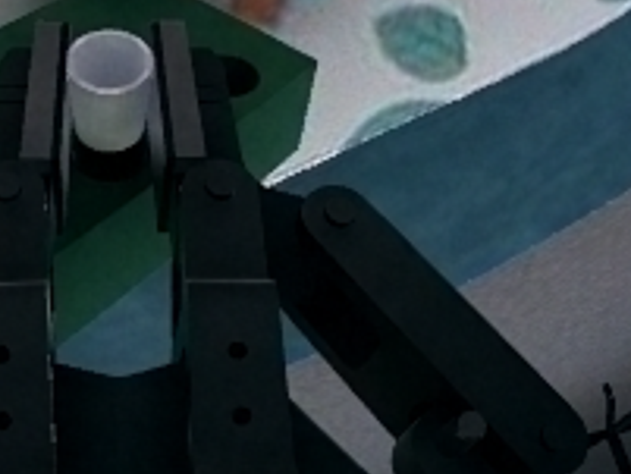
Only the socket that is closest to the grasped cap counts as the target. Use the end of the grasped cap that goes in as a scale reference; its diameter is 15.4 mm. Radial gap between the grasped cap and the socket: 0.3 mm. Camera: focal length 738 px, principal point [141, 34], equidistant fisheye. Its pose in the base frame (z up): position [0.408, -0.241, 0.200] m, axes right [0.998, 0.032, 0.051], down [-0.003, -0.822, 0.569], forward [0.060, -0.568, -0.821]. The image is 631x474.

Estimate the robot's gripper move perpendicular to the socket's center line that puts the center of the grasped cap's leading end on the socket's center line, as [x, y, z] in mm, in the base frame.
[0.2, 0.0, -2.0]
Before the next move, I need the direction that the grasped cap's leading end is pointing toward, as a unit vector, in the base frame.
[0.01, -0.99, -0.17]
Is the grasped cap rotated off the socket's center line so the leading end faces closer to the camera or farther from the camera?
farther
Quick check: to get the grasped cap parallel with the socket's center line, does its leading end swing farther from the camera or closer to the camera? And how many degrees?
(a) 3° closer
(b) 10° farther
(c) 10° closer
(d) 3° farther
c
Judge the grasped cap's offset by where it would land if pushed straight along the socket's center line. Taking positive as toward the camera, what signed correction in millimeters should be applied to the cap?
-2.0 mm
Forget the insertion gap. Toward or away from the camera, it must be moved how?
Away from the camera
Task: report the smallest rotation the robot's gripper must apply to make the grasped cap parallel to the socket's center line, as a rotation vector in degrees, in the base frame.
[-10, 0, 0]
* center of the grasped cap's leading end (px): [109, 127]
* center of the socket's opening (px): [110, 153]
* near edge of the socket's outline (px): [110, 180]
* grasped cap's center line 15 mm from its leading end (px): [109, 78]
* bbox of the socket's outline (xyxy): [73, 128, 147, 180]
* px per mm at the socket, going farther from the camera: 3.2
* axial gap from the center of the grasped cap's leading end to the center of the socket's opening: 0.0095 m
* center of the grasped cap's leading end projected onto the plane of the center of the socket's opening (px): [109, 160]
